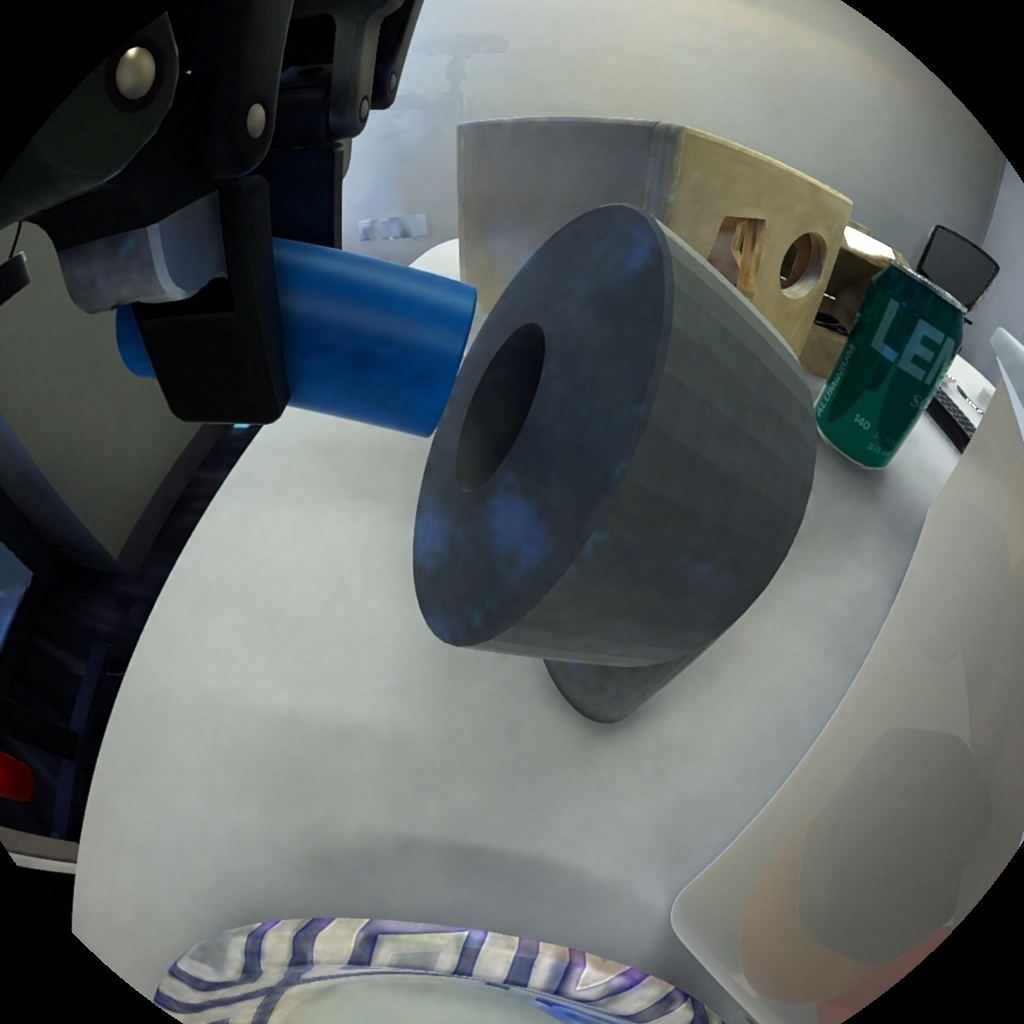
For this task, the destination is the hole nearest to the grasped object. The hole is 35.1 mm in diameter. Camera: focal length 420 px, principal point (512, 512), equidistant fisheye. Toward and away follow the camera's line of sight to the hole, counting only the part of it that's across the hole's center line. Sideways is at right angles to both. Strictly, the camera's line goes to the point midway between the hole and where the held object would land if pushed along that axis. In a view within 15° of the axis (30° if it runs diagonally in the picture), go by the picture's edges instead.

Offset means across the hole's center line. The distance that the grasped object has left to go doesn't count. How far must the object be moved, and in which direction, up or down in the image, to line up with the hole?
4.2 mm down
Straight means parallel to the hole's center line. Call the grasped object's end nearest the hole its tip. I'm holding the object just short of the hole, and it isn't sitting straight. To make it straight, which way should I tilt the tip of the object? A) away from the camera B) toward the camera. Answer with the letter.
A
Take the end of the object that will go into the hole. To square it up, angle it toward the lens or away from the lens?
Away from the lens
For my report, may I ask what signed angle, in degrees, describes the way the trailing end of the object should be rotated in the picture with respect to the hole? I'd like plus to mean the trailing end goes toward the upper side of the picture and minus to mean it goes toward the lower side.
+6°
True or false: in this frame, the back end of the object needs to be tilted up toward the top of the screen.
True
